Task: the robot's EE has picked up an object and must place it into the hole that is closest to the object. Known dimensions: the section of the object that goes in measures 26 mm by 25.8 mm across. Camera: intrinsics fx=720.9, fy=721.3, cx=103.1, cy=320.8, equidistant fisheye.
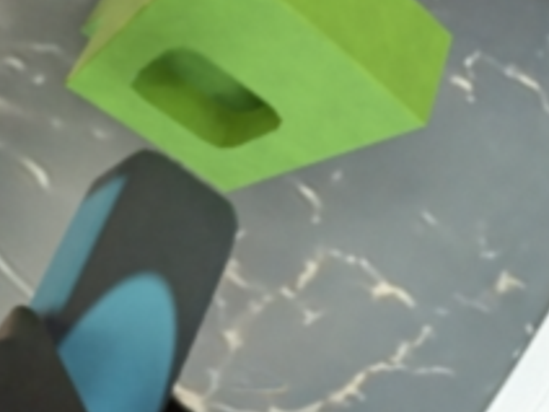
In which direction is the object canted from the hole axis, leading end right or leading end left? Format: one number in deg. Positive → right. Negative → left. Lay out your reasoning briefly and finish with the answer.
Leading end at (171, 187)
30 mm back along its center line: (109, 319)
If it were straight, that would be at (105, 321)
The difference has a component of 2.6 px right
At about 5.46 px/mm, that's 2.6 / 5.46 = 0.5 mm
Its back end leans asin(0.5 / 30) = 1° that way, so its leading end points left
Answer: -1
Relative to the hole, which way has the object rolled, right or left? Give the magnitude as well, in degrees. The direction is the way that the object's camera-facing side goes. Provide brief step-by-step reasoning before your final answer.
Across its leading end, its midline runs from (124, 154) to (216, 218)
Matched to the hole, that would run from (124, 154) to (216, 218)
So it's rolled about 0°
Answer: 0 degrees
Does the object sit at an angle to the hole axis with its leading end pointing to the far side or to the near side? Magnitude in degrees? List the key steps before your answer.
If it were straight, the object would be seen about 67° from end-on
It's seen about 61° from end-on
Its back end leans 67 - 61 = 6° to the near side, so its leading end points to the far side
Answer: Far side, 6 degrees
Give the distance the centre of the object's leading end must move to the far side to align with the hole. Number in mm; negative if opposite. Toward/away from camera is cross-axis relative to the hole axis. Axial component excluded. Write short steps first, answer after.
Leading end at (171, 187), hole at (203, 101)
Gap along the axis ≈ 17.7 mm
Pushed straight in, it lands at (206, 116)
Its miss has a component of 12.1 px to the far side
Scale that way ≈ 2.43 px/mm
Offset = 12.1 / 2.43 = 5.0 mm
Answer: -5.0
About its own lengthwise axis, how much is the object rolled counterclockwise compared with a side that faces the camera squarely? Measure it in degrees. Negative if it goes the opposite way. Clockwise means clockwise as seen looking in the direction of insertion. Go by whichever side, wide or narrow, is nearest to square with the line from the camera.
-20
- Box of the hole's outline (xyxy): [121, 38, 293, 153]
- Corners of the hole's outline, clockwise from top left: (121, 84), (180, 38), (293, 122), (221, 153)
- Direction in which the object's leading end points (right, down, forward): [0.41, -0.87, 0.29]
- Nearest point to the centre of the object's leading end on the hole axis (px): (167, 173)
